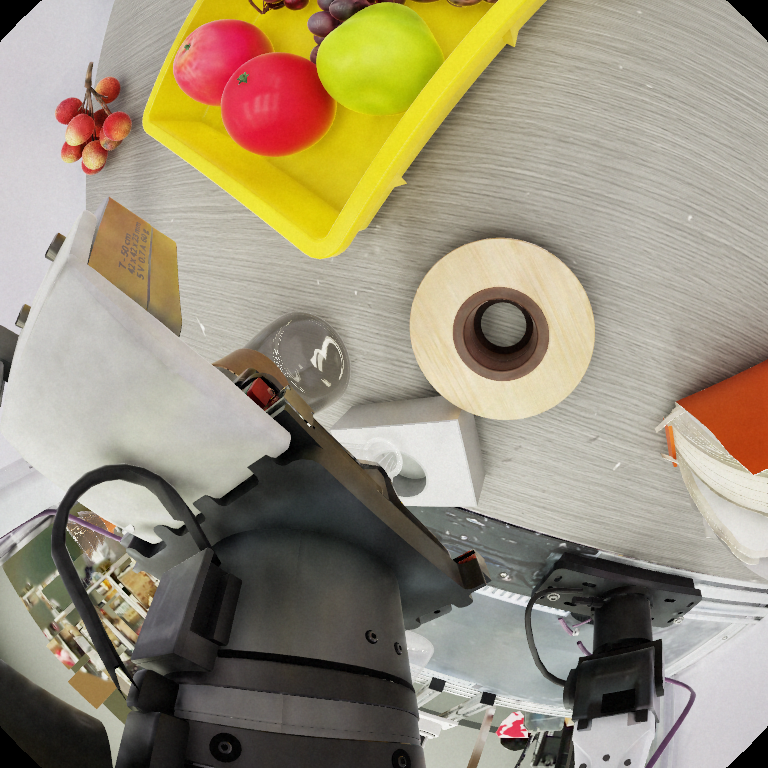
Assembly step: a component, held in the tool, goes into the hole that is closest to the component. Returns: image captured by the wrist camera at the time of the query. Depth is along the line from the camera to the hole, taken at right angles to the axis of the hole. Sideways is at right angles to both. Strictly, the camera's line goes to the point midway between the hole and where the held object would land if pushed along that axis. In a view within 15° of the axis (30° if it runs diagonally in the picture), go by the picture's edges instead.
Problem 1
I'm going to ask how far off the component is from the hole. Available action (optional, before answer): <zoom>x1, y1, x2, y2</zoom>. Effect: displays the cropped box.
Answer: <zoom>300, 390, 480, 570</zoom>
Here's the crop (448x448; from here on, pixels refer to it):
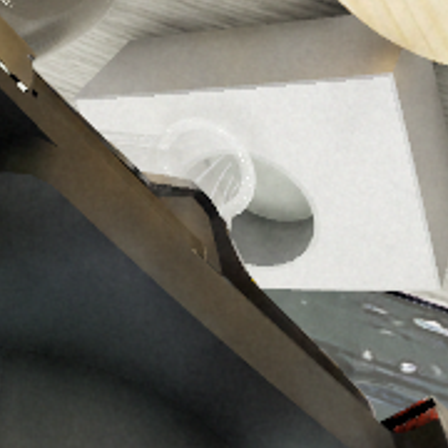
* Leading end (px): (206, 167)
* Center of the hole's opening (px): (246, 212)
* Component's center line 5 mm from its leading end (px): (198, 174)
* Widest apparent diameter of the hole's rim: 143 px
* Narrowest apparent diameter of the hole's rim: 101 px
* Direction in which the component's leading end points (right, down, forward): [0.49, -0.26, 0.83]
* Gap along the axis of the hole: 8 mm
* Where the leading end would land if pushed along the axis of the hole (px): (216, 152)

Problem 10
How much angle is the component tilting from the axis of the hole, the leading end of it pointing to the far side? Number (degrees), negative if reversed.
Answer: 5

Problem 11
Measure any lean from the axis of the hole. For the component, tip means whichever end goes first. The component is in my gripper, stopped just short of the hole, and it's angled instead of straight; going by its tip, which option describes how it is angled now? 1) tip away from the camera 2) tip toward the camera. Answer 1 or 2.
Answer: 1

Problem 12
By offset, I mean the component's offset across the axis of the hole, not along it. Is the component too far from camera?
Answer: No
